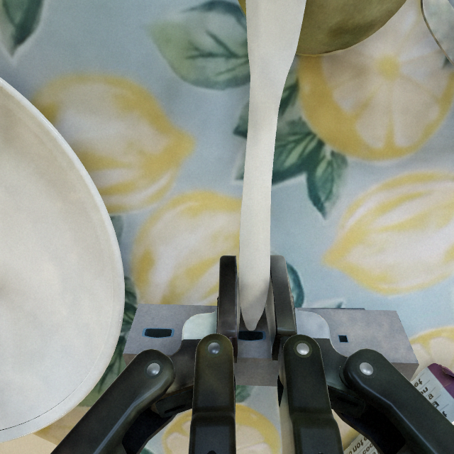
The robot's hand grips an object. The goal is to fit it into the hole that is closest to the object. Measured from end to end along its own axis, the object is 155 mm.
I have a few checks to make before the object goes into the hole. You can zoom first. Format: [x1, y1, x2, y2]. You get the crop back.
[210, 260, 310, 360]
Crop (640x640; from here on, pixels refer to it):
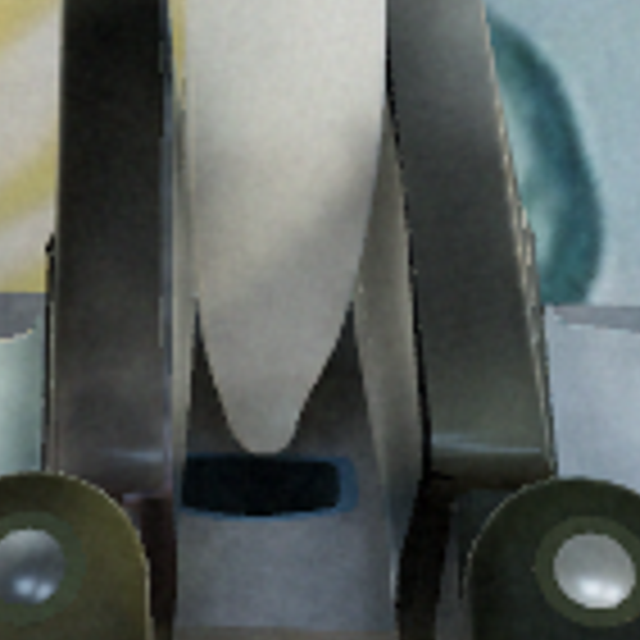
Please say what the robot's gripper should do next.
Swing the object's tail end 5° towards the camera, pivoting on its leading end. Shift the object 0.25 cm towards the camera. Then slide it straight in.
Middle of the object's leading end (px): [261, 438]
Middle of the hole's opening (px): [252, 487]
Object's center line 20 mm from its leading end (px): [275, 216]
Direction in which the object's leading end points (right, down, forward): [-0.01, 0.85, 0.53]
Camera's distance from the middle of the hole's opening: 15.6 cm
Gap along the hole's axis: 0.19 cm
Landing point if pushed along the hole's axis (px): [261, 455]
